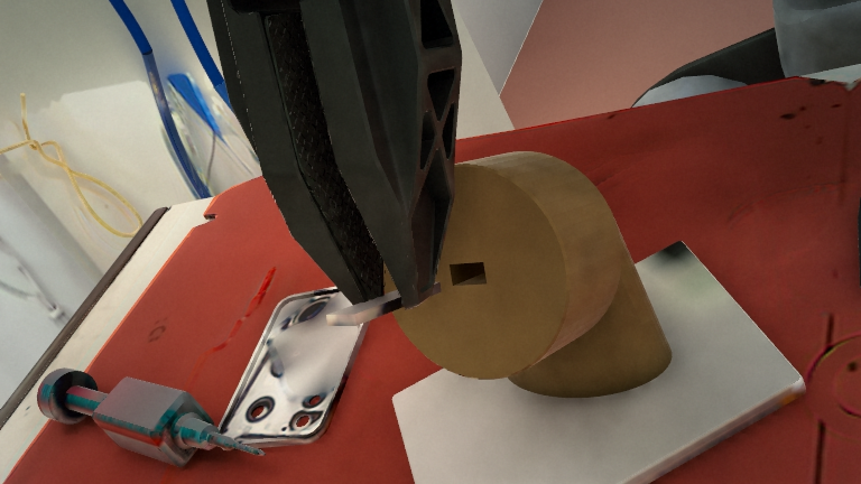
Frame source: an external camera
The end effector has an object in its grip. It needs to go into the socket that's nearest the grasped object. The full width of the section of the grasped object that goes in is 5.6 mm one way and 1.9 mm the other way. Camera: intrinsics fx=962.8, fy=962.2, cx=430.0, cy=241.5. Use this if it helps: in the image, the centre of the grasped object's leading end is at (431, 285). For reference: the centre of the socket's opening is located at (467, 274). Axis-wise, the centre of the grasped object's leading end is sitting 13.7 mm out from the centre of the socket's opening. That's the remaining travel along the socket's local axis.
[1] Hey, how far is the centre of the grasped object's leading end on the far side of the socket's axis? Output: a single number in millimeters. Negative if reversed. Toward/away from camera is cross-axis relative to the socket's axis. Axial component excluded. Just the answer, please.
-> -0.4
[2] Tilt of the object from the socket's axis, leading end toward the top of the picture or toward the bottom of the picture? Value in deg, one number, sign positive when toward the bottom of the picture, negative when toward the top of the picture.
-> 1
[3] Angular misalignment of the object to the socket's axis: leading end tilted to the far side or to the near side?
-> Far side
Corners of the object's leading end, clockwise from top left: (420, 281), (441, 280), (442, 290), (421, 291)
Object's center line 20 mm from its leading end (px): (375, 306)
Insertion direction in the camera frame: [0.54, -0.18, 0.82]
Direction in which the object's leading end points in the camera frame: [0.49, -0.14, 0.86]
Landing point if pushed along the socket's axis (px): (468, 271)
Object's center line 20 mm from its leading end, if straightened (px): (368, 310)
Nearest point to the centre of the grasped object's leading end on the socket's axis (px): (431, 288)
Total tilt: 5°
